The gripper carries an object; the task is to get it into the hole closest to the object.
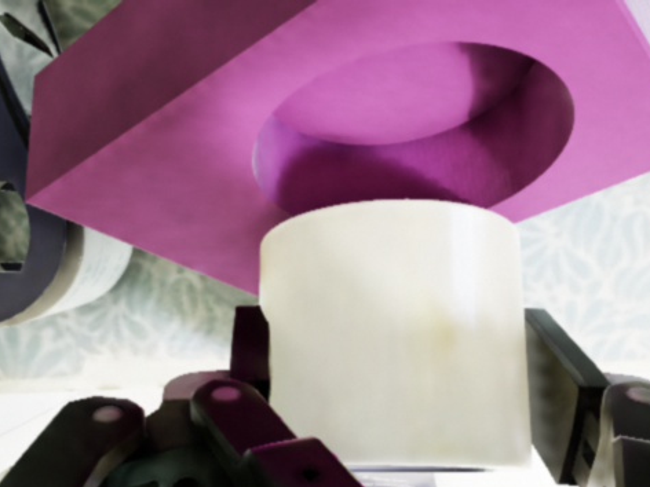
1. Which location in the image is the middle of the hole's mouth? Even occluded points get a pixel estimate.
(409, 155)
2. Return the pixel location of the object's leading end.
(386, 243)
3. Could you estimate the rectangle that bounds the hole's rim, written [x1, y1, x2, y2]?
[252, 41, 573, 232]
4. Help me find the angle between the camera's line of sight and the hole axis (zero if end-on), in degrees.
56.7°
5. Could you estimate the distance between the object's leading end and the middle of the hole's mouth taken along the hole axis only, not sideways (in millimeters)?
4 mm
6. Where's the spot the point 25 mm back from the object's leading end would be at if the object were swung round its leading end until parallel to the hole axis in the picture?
(399, 347)
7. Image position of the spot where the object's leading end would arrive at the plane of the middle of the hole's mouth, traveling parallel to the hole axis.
(384, 226)
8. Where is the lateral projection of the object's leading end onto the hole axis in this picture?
(411, 175)
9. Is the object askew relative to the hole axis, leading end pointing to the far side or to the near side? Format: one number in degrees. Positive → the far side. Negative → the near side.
-8.5
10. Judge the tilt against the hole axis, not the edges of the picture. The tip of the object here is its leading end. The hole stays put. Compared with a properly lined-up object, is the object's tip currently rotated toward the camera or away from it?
The tip is rotated 8.5° toward the camera.
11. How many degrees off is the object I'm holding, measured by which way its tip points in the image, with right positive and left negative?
5.6°
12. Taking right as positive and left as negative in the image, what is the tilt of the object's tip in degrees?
5.6°
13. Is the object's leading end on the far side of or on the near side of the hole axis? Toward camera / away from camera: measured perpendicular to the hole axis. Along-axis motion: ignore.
far side
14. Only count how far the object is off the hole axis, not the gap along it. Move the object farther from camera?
No
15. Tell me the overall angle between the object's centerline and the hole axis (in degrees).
10.2°
